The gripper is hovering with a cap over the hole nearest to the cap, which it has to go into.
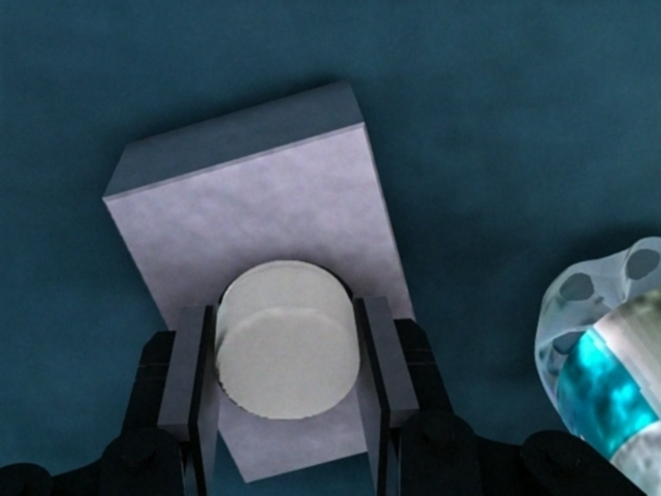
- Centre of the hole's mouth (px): [287, 321]
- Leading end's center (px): [285, 315]
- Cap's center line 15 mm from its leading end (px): [287, 357]
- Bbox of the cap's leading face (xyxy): [219, 259, 350, 366]
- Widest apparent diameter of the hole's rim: 144 px
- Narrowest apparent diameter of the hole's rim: 116 px
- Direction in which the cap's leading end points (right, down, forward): [-0.08, -0.50, 0.86]

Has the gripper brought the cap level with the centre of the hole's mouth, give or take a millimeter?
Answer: Yes
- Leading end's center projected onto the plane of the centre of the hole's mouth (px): [285, 313]

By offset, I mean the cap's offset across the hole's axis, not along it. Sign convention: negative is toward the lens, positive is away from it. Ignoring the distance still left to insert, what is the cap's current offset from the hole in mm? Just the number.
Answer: -2.1

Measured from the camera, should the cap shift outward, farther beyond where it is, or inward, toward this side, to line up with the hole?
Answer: Outward
